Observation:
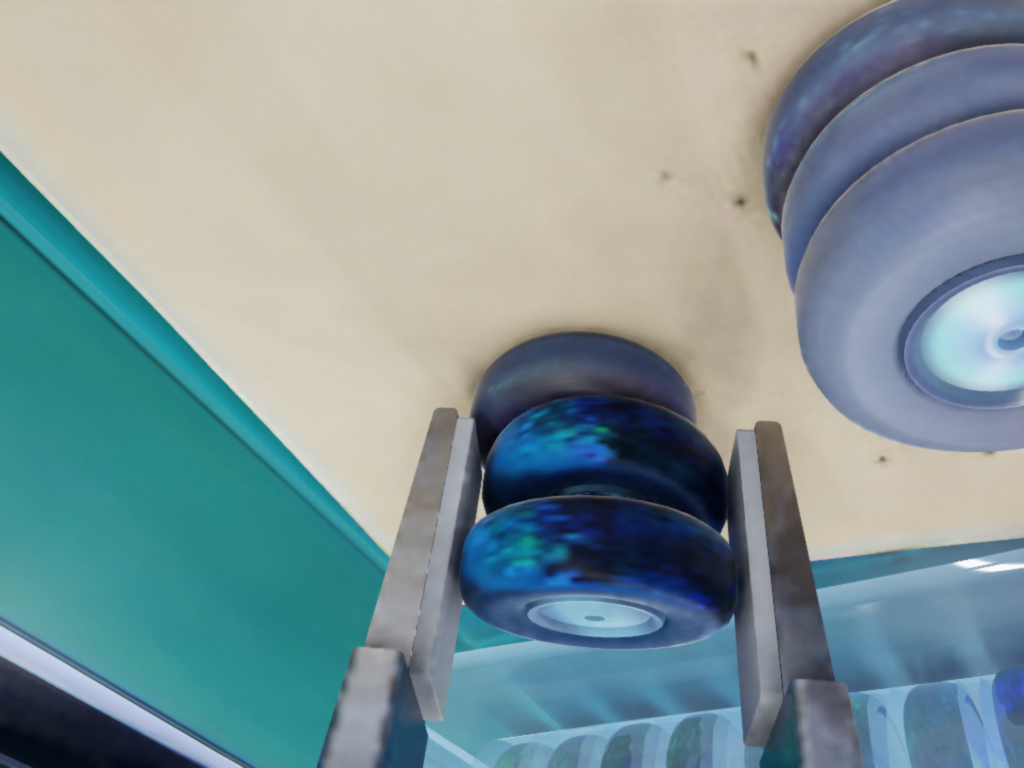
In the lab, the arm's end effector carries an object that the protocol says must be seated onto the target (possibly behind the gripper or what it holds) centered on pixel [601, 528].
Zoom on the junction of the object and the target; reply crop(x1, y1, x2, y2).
crop(440, 308, 900, 768)
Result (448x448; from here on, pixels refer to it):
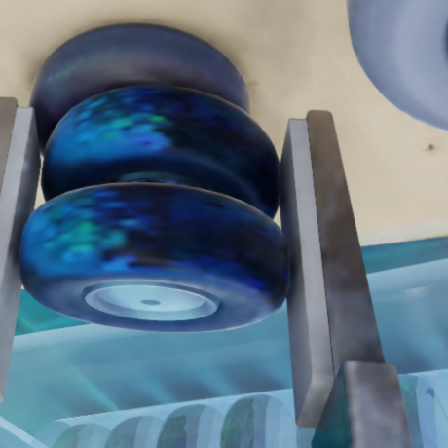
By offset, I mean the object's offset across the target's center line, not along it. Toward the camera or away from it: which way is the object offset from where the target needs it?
Toward
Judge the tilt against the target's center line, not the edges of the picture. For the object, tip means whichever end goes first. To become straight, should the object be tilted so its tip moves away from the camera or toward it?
It should be tilted so its tip moves away from the camera.
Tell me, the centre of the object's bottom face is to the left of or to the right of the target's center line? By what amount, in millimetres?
0.4 mm left
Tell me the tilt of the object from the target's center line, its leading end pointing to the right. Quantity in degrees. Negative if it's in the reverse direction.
-1
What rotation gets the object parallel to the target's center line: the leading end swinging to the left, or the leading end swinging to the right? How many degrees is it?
1° right
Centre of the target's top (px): x=157, y=214
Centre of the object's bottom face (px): x=154, y=222
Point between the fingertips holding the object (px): x=158, y=140
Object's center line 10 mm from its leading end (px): x=151, y=281
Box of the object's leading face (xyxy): [35, 175, 278, 260]
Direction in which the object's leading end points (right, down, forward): [0.09, -0.87, 0.48]
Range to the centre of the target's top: 16.0 cm
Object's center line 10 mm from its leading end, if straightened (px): x=151, y=275
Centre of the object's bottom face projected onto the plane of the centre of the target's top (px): x=156, y=189
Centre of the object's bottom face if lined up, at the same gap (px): x=155, y=247
